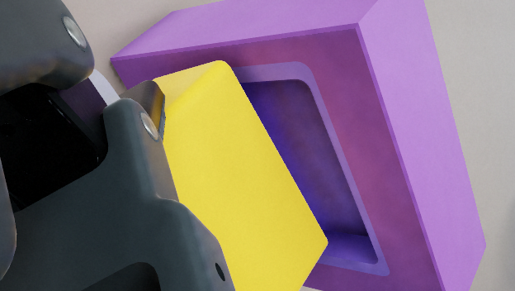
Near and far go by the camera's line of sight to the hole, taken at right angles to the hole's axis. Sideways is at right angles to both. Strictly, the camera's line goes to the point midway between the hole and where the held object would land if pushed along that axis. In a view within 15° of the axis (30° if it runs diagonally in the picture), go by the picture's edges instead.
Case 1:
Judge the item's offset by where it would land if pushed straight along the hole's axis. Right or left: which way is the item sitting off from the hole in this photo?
left
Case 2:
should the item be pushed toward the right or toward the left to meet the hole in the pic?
toward the right
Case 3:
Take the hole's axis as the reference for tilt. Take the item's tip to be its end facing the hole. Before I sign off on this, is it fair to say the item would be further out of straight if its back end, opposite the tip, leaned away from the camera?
No
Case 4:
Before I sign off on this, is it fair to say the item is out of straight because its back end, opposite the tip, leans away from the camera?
No
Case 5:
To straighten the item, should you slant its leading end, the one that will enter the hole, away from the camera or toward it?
toward
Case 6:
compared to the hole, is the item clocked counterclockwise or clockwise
counterclockwise
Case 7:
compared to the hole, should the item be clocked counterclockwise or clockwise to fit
clockwise
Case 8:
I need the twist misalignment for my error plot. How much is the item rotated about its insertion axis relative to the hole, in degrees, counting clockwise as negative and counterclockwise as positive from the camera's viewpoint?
6°
